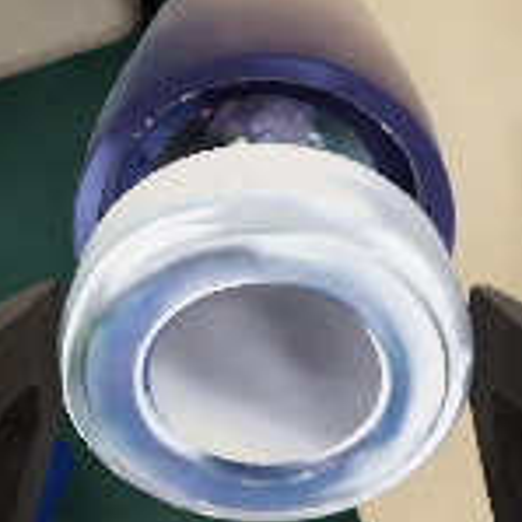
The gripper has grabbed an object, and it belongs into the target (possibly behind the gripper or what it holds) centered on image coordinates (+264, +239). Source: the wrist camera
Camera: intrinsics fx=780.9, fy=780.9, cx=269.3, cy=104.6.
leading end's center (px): (266, 313)
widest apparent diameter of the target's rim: 331 px
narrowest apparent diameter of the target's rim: 297 px
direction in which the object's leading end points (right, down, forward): [0.00, -0.40, 0.92]
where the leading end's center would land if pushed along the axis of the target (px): (266, 242)
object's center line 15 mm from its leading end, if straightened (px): (266, 373)

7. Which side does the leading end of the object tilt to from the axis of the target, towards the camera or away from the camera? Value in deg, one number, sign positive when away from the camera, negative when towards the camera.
-6

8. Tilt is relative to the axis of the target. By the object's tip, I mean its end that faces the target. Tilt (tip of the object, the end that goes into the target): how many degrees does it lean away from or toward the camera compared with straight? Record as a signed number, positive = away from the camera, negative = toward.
-6°
